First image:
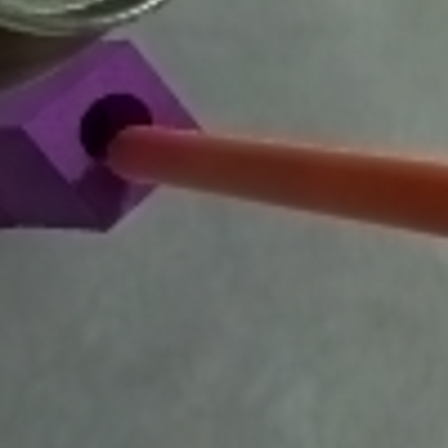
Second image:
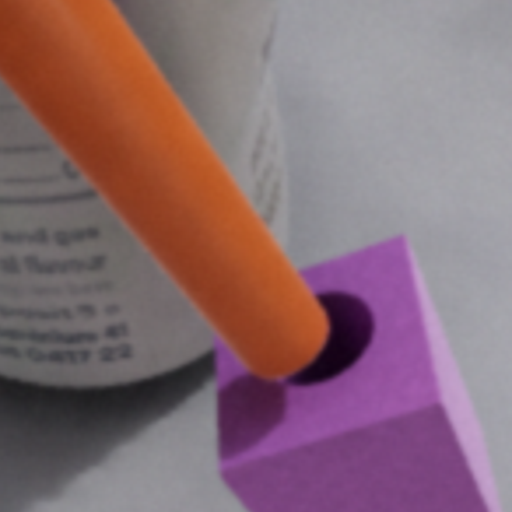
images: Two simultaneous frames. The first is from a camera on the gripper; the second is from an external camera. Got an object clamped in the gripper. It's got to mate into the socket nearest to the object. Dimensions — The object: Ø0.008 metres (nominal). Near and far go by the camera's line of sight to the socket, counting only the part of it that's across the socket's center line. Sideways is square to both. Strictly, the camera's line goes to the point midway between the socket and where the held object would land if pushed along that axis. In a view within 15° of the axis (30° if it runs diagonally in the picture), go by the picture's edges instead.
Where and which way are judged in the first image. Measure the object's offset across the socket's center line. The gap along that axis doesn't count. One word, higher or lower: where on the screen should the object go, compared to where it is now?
higher
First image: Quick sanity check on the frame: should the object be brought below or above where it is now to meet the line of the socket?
Above
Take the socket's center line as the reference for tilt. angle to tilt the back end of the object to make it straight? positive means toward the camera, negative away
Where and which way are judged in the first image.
-5°
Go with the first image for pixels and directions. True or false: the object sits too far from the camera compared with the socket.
True
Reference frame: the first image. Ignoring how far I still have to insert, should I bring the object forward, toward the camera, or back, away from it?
I should bring it forward.
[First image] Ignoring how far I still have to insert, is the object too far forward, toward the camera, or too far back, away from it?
It's too far back.
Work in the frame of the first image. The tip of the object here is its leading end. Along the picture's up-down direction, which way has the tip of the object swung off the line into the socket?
Upward
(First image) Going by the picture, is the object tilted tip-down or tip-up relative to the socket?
tip-up
